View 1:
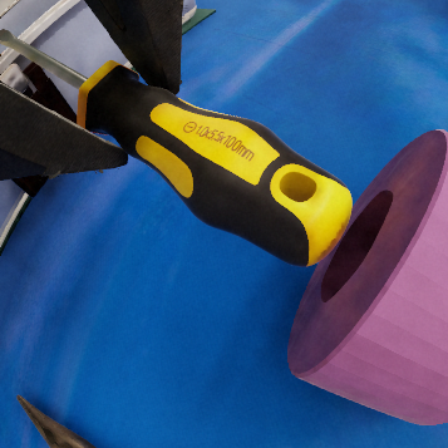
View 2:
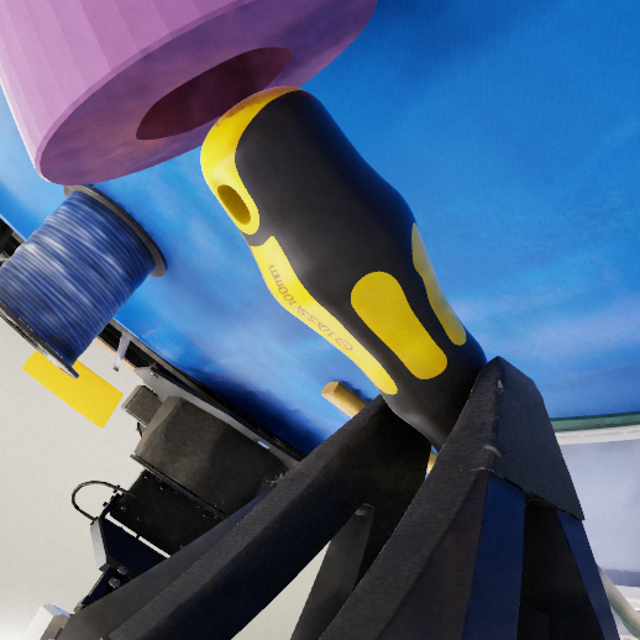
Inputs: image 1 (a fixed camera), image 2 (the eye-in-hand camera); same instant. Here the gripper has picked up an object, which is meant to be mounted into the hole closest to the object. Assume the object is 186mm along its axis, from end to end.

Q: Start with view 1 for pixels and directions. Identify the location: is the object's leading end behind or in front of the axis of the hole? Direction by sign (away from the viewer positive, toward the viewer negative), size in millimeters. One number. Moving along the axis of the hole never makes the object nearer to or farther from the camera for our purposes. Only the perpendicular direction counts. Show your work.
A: View 1: leading end at [340, 237], hole at [353, 243]
View 2: leading end at [237, 104], hole at [215, 95]
Let g be the gap along the axis, d the offset away from view 1's camera, and s the offset downward in view 1
s ≈ 0.5 mm
In view 1 it looks 3.3 mm out along the axis: 0.98 g + 0.21 d = 3.3
In view 2 it looks 2.8 mm across the axis (right is positive): 0.61 d + 0.79 s = 2.8
Solving: g = 2.5 mm, d = 3.9 mm
Final answer: 3.9
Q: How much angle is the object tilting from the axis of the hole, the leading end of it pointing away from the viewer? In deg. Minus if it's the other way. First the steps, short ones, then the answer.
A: Leading end at [340, 237]
50 mm back along its center line: [181, 141]
If it were straight, that would be at [171, 134]
The difference has a component of 10.7 px away from the viewer
At about 1.4 px/mm, that's 10.7 / 1.4 = 7.6 mm
Its rear end leans asin(7.6 / 50) = 9° that way, so its leading end points toward the viewer
Final answer: -9
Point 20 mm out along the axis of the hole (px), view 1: [280, 198]
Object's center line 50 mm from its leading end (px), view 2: [398, 329]
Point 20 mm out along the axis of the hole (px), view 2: [272, 198]
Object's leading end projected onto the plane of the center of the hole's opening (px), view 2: [231, 92]
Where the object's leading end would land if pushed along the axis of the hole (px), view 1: [349, 243]
